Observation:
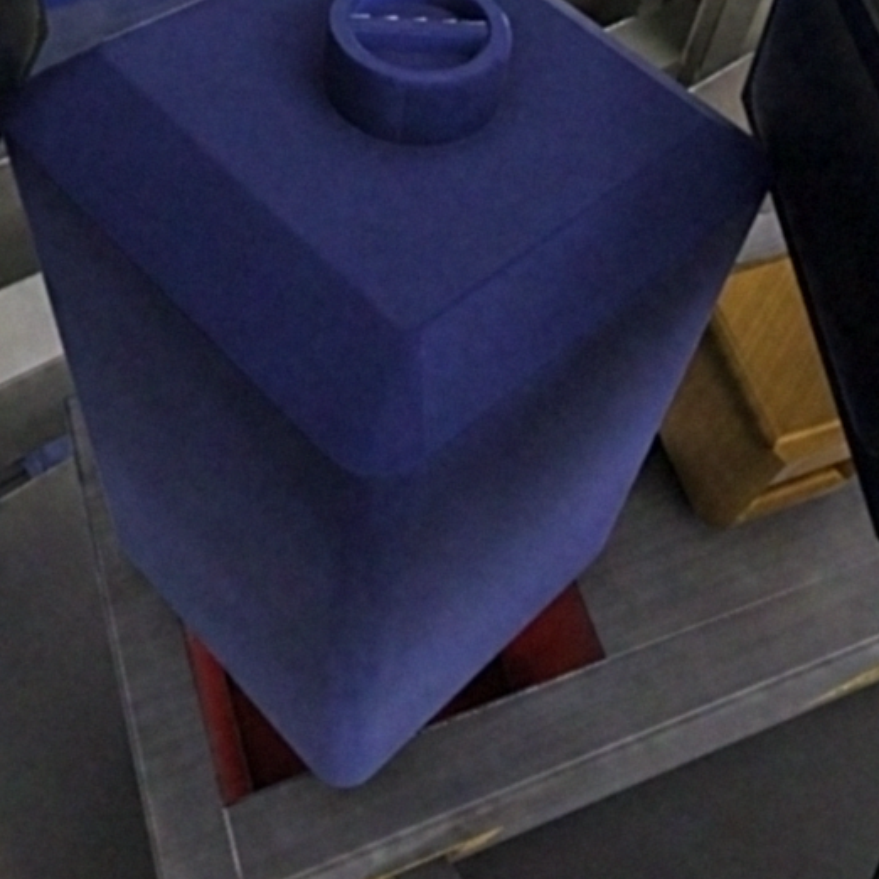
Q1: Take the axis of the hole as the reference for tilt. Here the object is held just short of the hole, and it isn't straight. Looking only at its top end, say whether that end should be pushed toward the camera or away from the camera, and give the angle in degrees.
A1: Toward the camera, 8.1°
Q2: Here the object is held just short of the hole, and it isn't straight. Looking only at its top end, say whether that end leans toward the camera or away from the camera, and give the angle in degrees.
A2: Away from the camera, 8.1°
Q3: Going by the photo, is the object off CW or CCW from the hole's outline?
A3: It's off 24.1° CCW.
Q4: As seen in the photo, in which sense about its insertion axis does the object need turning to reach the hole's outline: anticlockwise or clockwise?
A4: clockwise
